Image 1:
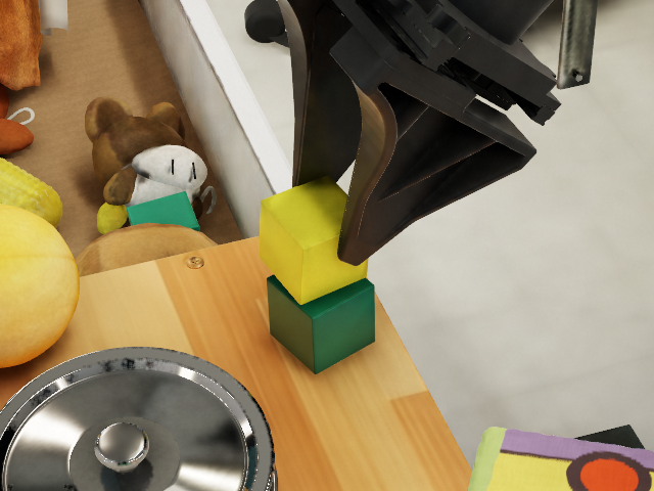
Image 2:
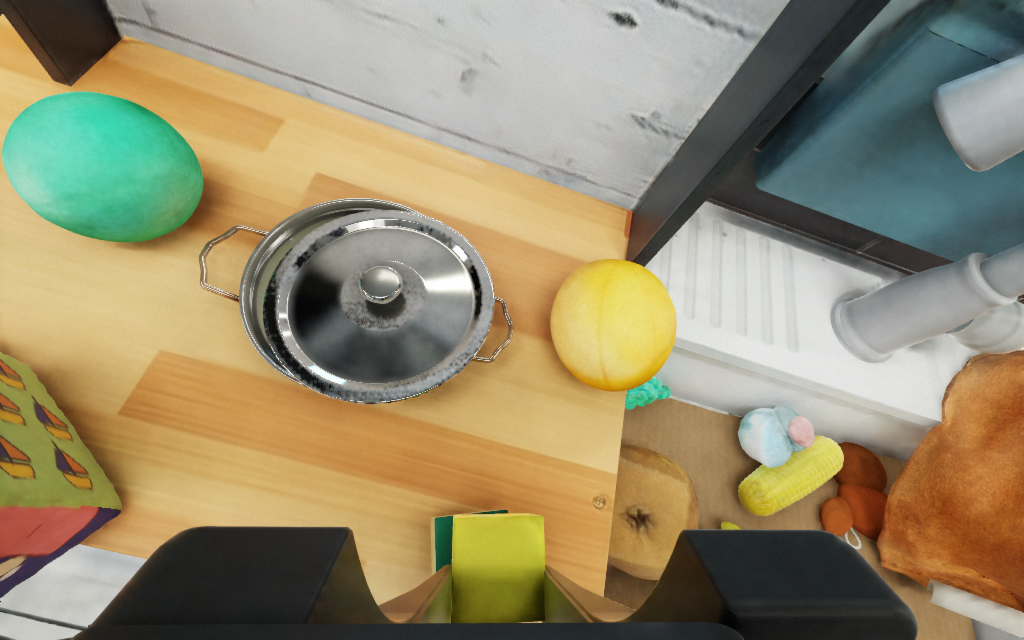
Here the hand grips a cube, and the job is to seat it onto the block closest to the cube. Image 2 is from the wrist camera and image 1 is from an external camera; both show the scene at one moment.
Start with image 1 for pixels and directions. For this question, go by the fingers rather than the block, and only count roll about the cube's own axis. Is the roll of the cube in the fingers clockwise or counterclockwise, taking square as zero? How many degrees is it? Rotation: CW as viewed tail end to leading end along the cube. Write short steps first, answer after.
Across its leading end, its midline runs from (278, 281) to (345, 253)
Square in the fingers, that would run from (278, 280) to (346, 253)
So it's rolled about 1° counterclockwise
=> Counterclockwise, 1°

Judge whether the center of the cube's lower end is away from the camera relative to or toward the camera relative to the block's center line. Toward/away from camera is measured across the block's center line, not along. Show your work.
Leading end at (312, 267), block at (320, 281)
Gap along the axis ≈ 2.0 mm
Pushed straight on, it lands at (312, 271)
Its miss has a component of 10.0 px away from the camera
Scale that way ≈ 1.8 px/mm
Offset = 10.0 / 1.8 = 5.6 mm
=> Away

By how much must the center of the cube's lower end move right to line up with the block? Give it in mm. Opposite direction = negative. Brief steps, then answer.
Leading end at (312, 267), block at (320, 281)
Gap along the axis ≈ 2.0 mm
Pushed straight on, it lands at (312, 271)
Its miss has a component of 7.0 px left
Scale that way ≈ 2.7 px/mm
Offset = 7.0 / 2.7 = 2.6 mm
=> +2.6

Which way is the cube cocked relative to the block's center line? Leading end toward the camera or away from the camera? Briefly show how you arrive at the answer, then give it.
If it were straight, the cube would be seen about 48° from end-on
It's seen about 45° from end-on
Its tail end leans 48 - 45 = 3° toward the camera, so its leading end points away from the camera
=> Away

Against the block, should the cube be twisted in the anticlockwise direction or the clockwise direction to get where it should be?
anticlockwise

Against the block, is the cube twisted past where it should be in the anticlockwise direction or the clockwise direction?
clockwise
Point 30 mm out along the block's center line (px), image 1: (318, 218)
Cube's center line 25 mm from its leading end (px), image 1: (315, 218)
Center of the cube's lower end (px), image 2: (491, 556)
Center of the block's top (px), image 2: (474, 555)
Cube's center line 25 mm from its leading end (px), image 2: (498, 566)
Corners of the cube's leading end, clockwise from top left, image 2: (453, 514), (528, 512), (531, 600), (450, 605)
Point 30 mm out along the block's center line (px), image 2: (488, 563)
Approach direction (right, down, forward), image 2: [-0.22, 0.40, 0.89]
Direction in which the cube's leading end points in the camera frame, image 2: [-0.14, 0.38, 0.92]
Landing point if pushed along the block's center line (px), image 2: (490, 556)
